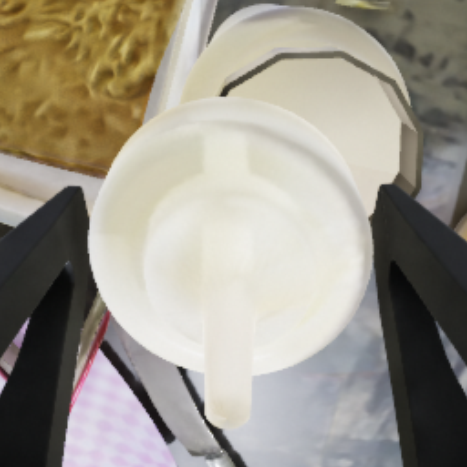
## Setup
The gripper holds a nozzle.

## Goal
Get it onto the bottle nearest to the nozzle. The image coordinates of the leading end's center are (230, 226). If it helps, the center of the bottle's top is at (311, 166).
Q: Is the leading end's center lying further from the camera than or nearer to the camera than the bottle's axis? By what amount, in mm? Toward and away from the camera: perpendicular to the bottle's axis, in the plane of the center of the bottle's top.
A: 8.0 mm further
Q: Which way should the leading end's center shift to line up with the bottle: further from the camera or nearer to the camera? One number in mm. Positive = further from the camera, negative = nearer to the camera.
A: -8.0
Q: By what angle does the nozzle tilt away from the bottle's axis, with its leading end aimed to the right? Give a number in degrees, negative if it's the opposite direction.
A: 1.3
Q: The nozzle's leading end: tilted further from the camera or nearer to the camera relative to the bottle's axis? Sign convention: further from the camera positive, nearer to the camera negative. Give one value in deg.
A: -5.4
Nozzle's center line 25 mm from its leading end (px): (229, 294)
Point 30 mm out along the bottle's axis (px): (336, 218)
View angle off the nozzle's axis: 27.8°
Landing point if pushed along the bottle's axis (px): (231, 218)
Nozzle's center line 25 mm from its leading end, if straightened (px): (230, 282)
